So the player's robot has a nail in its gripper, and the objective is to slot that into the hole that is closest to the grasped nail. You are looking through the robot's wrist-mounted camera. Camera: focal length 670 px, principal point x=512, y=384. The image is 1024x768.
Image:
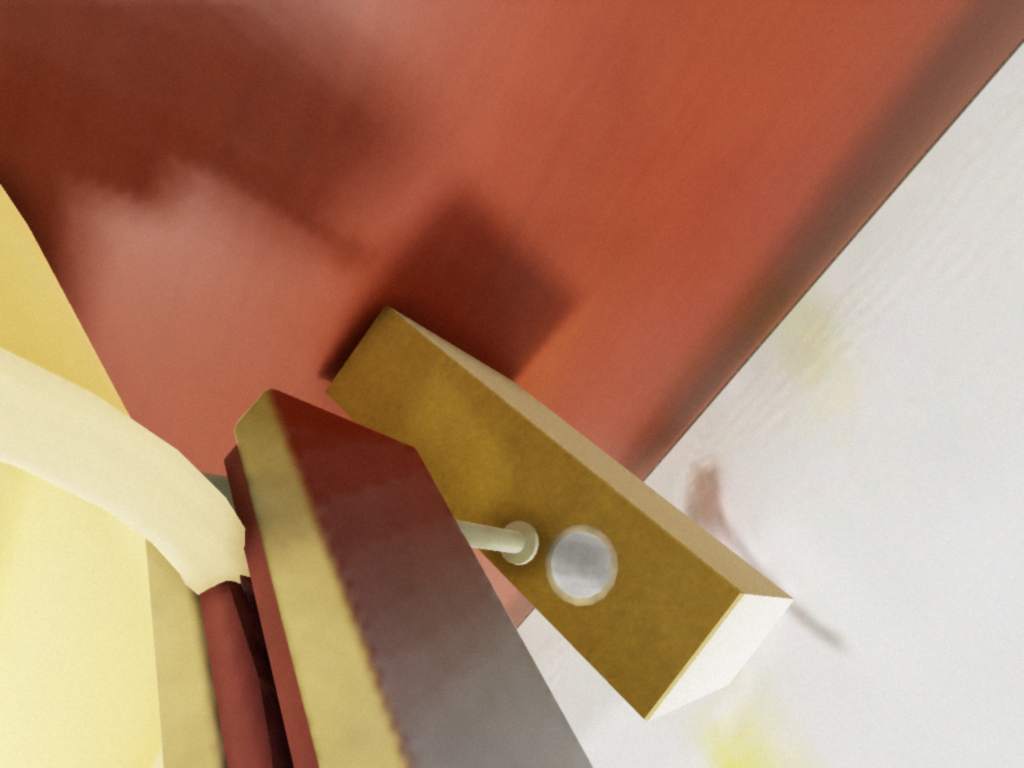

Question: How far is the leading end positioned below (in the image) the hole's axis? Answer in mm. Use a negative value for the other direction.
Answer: -2

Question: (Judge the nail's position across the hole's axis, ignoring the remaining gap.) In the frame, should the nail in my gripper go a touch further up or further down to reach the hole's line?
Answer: down

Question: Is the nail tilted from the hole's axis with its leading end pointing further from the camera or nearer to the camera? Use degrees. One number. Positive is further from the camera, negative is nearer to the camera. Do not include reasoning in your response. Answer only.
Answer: -3.4

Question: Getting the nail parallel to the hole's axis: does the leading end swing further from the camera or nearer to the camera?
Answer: Further

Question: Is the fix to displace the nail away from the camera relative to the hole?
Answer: No

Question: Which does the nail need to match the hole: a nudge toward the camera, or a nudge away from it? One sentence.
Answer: It needs a nudge toward the camera.
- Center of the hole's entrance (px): x=580, y=564
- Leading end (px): x=520, y=542
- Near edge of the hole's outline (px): x=611, y=569
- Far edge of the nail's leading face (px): x=502, y=540
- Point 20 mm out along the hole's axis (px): x=514, y=554
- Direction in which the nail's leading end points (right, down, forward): [0.52, 0.28, 0.81]
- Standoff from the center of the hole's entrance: 6 mm
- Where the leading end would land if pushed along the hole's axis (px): x=539, y=546
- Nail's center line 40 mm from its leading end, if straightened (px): x=317, y=506
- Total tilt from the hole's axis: 3.4 degrees
